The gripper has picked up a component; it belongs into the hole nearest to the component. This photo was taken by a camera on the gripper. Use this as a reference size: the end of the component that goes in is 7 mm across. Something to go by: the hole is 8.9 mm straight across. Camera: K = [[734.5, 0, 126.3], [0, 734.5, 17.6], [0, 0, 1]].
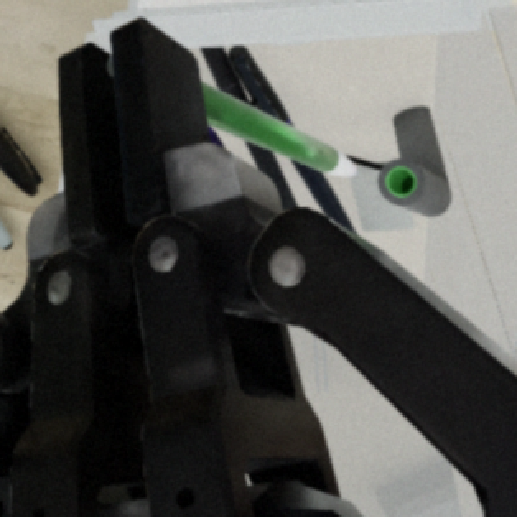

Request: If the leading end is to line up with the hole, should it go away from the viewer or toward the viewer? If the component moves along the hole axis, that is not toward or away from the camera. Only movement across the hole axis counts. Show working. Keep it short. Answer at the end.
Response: Leading end at (356, 172), hole at (400, 181)
Gap along the axis ≈ 16.6 mm
Pushed straight in, it lands at (371, 179)
Its miss has a component of 27.8 px away from the viewer
Scale that way ≈ 2.85 px/mm
Offset = 27.8 / 2.85 = 9.8 mm
Final answer: toward
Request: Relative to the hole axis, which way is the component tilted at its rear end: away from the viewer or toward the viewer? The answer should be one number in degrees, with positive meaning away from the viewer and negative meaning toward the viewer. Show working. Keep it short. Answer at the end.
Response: Leading end at (356, 172)
50 mm back along its center line: (304, 149)
If it were straight, that would be at (300, 148)
The difference has a component of 3.9 px toward the viewer
At about 3.22 px/mm, that's 3.9 / 3.22 = 1.2 mm
Its rear end leans asin(1.2 / 50) = 1° that way, so its leading end points away from the viewer
Final answer: -1
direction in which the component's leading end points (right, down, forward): [0.55, 0.30, 0.78]
